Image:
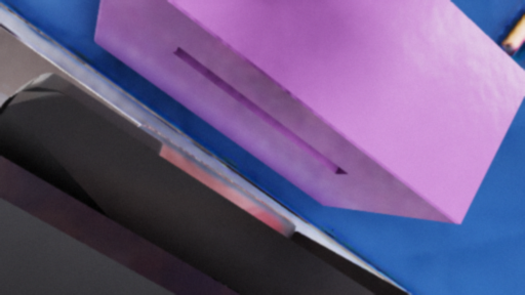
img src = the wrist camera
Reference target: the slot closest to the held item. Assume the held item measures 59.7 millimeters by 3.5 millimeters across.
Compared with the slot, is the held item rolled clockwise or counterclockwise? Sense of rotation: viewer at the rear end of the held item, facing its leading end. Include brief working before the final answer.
Across its leading end, its midline runs from [141, 122] to [295, 223]
Matched to the slot, that would run from [141, 122] to [296, 224]
So it's rolled about 2° clockwise
Answer: clockwise

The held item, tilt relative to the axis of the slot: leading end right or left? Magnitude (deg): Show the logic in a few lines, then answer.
Leading end at [222, 176]
10 mm back along its center line: [205, 204]
If it were straight, that would be at [205, 203]
The difference has a component of 0.7 px right
At about 3.32 px/mm, that's 0.7 / 3.32 = 0.2 mm
Its rear end leans asin(0.2 / 10) = 1° that way, so its leading end points left
Answer: left, 1 degree

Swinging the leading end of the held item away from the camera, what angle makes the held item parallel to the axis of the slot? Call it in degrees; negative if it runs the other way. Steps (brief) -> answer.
If it were straight, the held item would be seen about 82° from end-on
It's seen about 82° from end-on
Its rear end leans 82 - 82 = 0°
Answer: 0

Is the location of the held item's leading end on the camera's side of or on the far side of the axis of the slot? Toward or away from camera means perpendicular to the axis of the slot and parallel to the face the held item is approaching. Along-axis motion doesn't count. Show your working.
Leading end at [222, 176], slot at [263, 115]
Gap along the axis ≈ 21.3 mm
Pushed straight in, it lands at [259, 119]
Its miss has a component of 6.0 px away from the camera
Scale that way ≈ 0.9 px/mm
Offset = 6.0 / 0.9 = 6.7 mm
Answer: far side
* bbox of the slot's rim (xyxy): [172, 46, 348, 174]
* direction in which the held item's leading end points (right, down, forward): [0.50, -0.84, 0.22]
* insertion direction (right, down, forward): [0.52, -0.82, 0.23]
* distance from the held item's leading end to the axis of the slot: 6.6 mm
